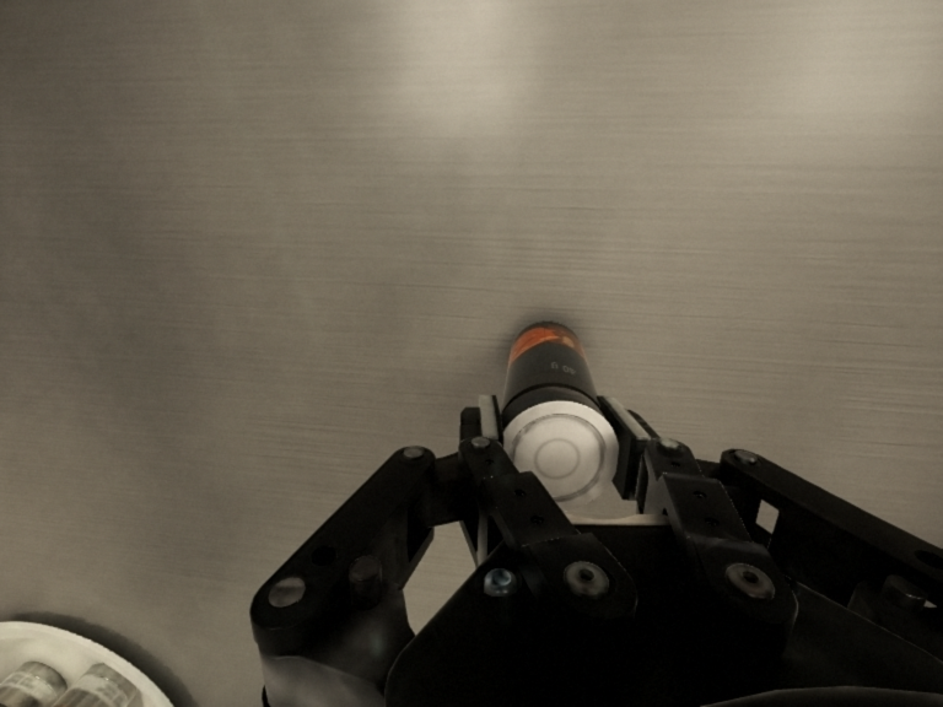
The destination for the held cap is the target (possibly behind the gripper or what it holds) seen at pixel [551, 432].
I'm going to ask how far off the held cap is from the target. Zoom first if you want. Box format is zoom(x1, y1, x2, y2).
zoom(460, 330, 680, 550)
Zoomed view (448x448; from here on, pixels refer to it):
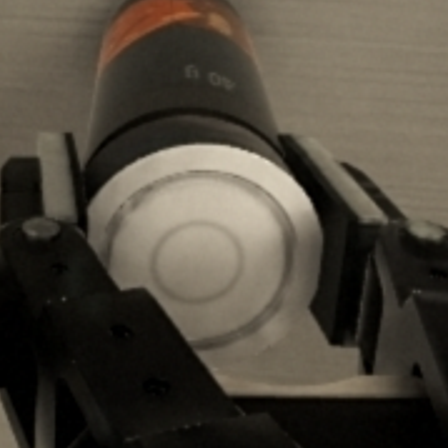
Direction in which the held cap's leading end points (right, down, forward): [-0.01, -0.28, 0.96]
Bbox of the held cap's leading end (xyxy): [66, 116, 299, 326]
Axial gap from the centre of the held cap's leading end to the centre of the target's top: 10 mm
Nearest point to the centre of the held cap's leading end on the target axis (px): (188, 236)
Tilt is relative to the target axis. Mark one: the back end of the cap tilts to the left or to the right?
right
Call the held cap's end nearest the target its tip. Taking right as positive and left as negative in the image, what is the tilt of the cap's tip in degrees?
-9°
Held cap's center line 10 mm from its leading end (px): (194, 254)
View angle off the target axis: 30°
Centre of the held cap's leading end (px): (183, 225)
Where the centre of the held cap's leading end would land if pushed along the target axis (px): (181, 197)
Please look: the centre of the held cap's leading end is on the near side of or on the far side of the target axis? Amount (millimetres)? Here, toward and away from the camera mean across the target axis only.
2 mm to the near side
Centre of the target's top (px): (186, 207)
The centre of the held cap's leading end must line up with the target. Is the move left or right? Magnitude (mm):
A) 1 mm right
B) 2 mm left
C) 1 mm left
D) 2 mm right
A
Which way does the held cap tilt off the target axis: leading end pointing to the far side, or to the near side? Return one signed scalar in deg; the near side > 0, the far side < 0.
-3
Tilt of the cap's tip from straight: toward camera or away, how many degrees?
Away, 3°
